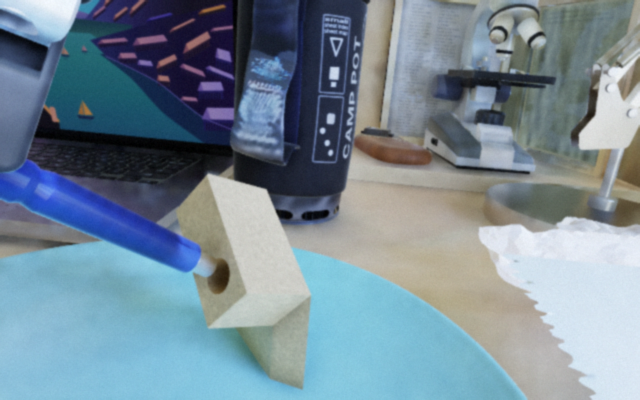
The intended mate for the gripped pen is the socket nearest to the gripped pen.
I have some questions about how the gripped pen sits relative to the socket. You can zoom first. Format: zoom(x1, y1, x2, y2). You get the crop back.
zoom(100, 160, 260, 320)
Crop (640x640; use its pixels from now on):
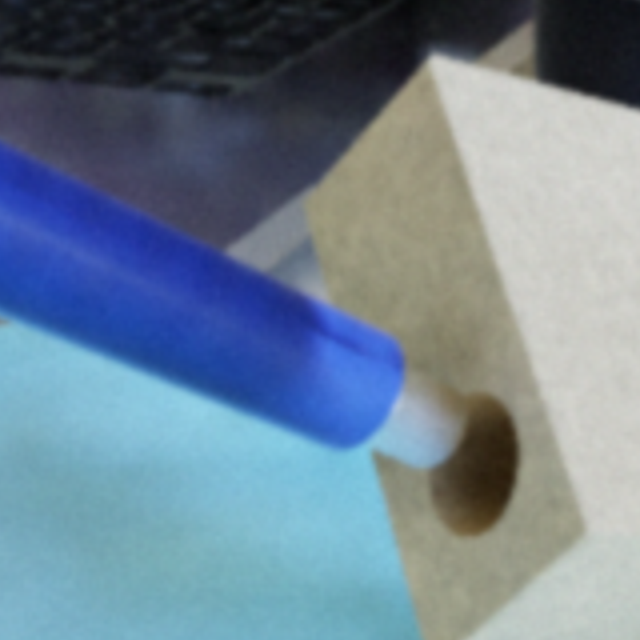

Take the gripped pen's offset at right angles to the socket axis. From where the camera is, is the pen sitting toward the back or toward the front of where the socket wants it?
back

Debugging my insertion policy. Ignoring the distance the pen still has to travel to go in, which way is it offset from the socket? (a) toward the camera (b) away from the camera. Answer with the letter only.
b

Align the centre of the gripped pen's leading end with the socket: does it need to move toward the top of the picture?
No

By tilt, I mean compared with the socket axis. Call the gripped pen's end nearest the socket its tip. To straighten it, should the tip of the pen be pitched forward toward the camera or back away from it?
The tip should be pitched forward toward the camera.

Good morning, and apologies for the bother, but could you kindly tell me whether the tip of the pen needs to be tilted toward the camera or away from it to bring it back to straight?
Toward

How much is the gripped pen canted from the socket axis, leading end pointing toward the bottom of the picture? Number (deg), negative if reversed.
+15

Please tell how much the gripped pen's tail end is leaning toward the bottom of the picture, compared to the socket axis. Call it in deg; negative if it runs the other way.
-15
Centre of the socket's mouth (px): (472, 464)
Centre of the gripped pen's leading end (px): (442, 430)
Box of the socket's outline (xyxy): [428, 392, 518, 538]
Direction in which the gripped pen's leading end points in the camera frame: [0.53, 0.43, 0.73]
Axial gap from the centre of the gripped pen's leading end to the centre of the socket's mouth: 2 mm
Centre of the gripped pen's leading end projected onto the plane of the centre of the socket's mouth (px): (462, 432)
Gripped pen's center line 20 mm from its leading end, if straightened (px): (215, 413)
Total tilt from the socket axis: 16 degrees
